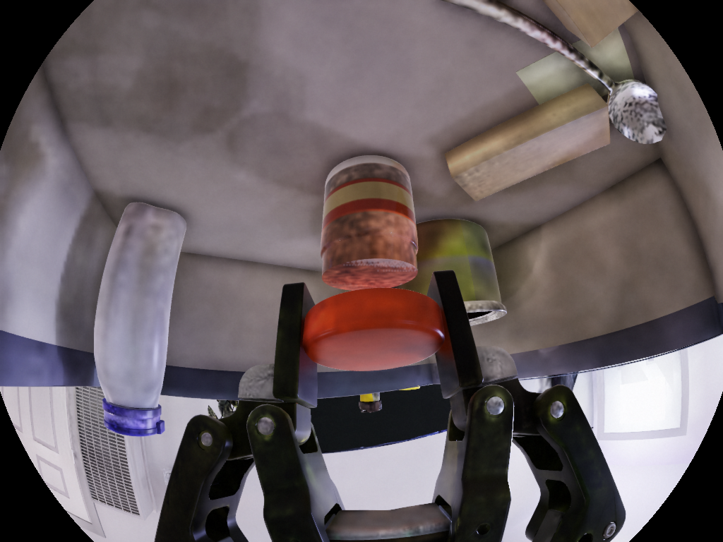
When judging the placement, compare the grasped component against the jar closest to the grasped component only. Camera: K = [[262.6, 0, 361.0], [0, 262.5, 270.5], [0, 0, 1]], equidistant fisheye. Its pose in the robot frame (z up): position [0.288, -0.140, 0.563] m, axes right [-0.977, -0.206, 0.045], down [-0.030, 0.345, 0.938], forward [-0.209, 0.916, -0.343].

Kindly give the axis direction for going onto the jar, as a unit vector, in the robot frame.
[0.00, 0.00, -1.00]
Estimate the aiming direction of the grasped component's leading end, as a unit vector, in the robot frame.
[-0.06, 0.27, -0.96]
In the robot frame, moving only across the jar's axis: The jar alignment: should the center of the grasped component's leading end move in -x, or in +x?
-x
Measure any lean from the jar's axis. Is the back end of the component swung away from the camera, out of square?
No
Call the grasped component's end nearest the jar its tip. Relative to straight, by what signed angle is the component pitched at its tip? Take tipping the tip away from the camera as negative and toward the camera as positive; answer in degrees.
-16°
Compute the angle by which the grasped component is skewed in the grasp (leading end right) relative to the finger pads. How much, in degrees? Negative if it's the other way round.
1
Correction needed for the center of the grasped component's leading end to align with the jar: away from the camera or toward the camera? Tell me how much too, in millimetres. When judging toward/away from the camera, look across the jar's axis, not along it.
away, 19.9 mm
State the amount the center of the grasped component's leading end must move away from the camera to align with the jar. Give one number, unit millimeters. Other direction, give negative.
19.9
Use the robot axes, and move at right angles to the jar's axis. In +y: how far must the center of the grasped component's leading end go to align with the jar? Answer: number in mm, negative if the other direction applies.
19.3
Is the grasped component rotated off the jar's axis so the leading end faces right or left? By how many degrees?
left, 1°
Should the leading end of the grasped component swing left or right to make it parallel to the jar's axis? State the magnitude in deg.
right, 1°
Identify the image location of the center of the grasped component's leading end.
(372, 323)
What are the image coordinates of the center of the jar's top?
(369, 277)
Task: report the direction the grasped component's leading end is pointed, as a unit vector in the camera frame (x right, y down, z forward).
[-0.04, -0.81, 0.59]
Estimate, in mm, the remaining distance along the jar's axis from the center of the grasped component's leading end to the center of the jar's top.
22.1 mm
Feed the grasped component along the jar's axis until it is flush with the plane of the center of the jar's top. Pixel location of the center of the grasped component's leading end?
(369, 258)
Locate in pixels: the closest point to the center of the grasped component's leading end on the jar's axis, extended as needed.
(372, 331)
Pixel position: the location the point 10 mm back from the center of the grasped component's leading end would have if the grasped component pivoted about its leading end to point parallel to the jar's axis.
(374, 354)
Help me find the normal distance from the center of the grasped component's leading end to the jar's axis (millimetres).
19.9 mm
